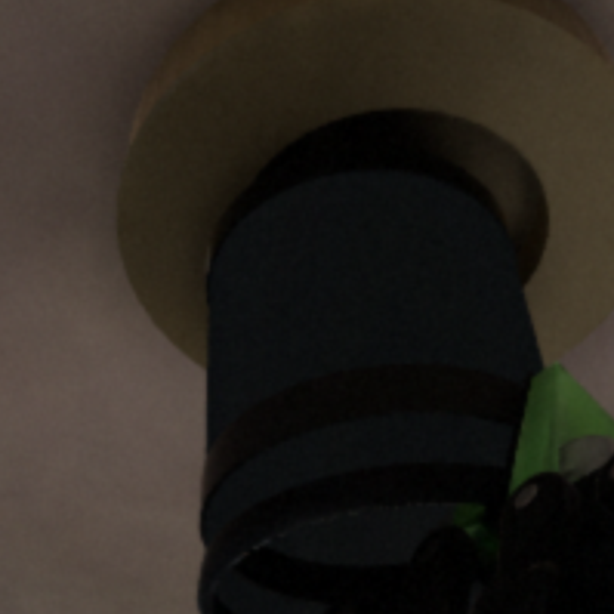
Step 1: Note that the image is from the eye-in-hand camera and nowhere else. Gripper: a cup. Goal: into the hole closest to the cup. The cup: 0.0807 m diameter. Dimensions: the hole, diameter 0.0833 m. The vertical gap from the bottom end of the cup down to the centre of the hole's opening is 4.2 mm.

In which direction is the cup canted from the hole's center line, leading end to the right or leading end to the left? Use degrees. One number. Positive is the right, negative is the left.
-1
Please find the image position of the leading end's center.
(360, 266)
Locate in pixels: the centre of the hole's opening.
(393, 242)
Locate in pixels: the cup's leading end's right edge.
(512, 247)
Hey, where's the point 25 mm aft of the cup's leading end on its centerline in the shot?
(369, 336)
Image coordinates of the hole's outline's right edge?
(549, 224)
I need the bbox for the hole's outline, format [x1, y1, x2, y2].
[235, 108, 548, 350]
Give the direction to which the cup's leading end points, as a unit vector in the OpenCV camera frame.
[-0.12, -0.63, 0.77]
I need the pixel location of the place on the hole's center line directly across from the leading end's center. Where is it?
(395, 253)
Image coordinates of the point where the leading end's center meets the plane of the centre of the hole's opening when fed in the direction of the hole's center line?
(359, 256)
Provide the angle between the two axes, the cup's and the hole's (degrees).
1
